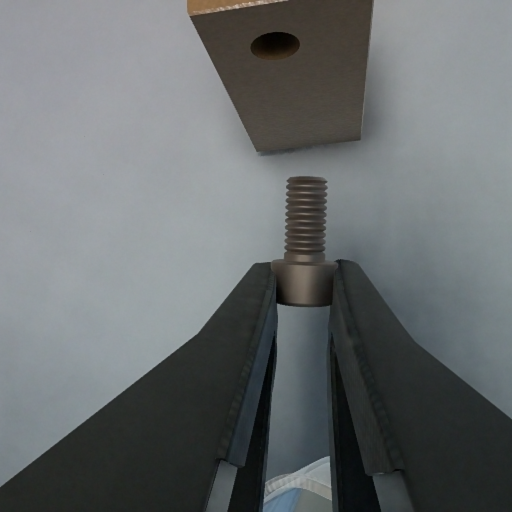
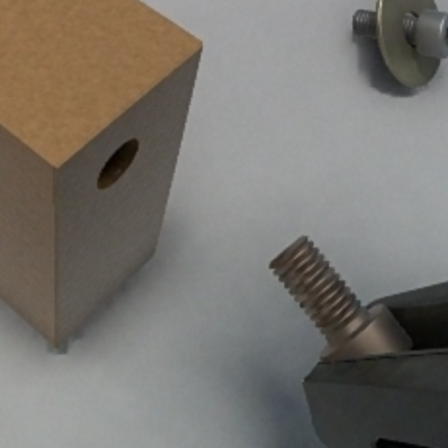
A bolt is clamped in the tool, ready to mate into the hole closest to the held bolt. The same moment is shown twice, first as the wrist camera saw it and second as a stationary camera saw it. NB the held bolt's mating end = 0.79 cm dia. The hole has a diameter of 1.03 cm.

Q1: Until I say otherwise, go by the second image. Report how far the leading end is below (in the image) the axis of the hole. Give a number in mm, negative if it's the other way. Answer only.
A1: -6.0
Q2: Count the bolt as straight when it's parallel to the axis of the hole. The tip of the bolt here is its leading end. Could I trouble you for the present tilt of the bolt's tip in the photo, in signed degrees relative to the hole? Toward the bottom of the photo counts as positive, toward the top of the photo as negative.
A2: -12°
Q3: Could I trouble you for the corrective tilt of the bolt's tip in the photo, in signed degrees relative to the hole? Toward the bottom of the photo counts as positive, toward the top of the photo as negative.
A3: +12°
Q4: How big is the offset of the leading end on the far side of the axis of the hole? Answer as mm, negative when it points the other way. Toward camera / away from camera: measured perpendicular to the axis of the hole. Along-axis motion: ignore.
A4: -0.6
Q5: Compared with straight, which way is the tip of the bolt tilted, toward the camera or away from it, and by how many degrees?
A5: Toward the camera, 7°
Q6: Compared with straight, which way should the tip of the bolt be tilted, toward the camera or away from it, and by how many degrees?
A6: Away from the camera, 7°
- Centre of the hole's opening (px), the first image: [275, 46]
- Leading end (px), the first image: [307, 177]
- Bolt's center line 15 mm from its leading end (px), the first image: [304, 256]
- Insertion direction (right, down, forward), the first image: [-0.05, -0.99, 0.15]
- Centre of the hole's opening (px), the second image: [118, 164]
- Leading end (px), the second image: [286, 249]
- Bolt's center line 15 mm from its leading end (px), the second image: [346, 325]
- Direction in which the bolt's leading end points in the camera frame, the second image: [-0.62, -0.77, 0.16]
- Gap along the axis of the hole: 30.0 mm
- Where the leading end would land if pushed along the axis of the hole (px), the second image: [139, 134]
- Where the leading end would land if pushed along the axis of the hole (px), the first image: [297, 33]
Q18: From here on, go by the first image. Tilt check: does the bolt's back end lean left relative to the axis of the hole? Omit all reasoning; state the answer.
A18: Yes
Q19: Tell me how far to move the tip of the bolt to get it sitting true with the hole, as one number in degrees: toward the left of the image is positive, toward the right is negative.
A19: 5°
